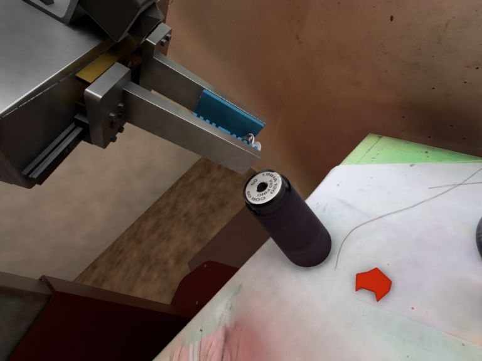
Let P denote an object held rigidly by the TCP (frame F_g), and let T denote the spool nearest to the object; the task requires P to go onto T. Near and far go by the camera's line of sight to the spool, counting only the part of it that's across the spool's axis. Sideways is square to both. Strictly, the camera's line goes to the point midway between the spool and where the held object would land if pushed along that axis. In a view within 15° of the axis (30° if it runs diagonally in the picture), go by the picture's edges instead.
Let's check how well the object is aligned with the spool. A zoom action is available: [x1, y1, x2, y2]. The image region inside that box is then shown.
[200, 130, 310, 240]
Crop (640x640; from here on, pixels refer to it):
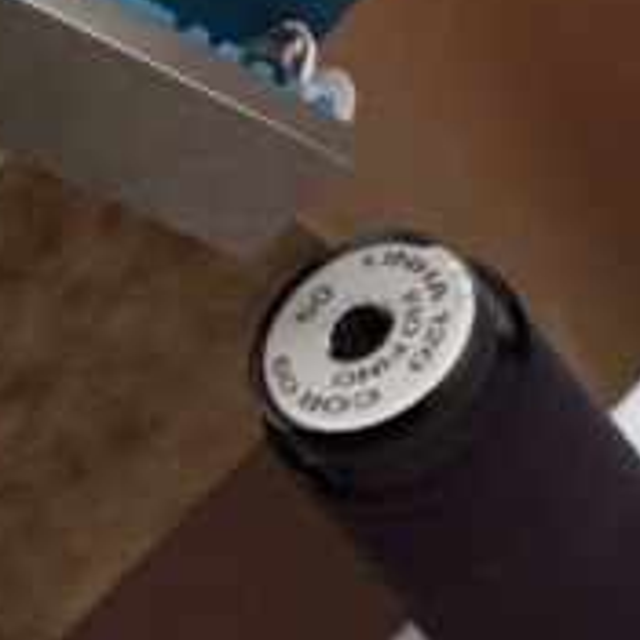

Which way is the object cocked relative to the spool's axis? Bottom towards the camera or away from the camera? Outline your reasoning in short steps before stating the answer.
Bottom at [292, 138]
10 mm back along its center line: [239, 90]
If it were straight, that would be at [252, 85]
The difference has a component of 5.3 px away from the camera
At about 4.32 px/mm, that's 5.3 / 4.32 = 1.2 mm
Its top leans asin(1.2 / 10) = 7° that way, so its bottom points towards the camera
So: towards

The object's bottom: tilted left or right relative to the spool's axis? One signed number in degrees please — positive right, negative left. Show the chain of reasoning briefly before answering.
Bottom at [292, 138]
10 mm back along its center line: [239, 90]
If it were straight, that would be at [252, 85]
The difference has a component of 13.6 px left
At about 8.16 px/mm, that's 13.6 / 8.16 = 1.7 mm
Its top leans asin(1.7 / 10) = 10° that way, so its bottom points right
So: 10

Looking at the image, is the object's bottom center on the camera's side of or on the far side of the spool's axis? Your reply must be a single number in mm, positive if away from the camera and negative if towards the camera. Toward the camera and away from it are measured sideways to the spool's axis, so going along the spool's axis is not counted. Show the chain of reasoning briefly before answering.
Bottom at [292, 138], spool at [357, 328]
Gap along the axis ≈ 16.5 mm
Pushed straight on, it lands at [351, 217]
Its miss has a component of 91.5 px away from the camera
Scale that way ≈ 5.1 px/mm
Offset = 91.5 / 5.1 = 17.9 mm
So: 17.9

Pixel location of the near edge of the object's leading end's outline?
[318, 171]

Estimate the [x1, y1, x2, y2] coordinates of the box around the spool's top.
[248, 229, 475, 439]

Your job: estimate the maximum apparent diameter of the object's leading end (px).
166 px

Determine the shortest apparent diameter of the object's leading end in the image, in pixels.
77 px

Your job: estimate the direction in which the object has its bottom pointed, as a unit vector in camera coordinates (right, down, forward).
[0.68, 0.53, 0.51]

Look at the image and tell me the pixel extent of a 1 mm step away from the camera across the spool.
5.6

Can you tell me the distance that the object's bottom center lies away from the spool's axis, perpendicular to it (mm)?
19.8 mm
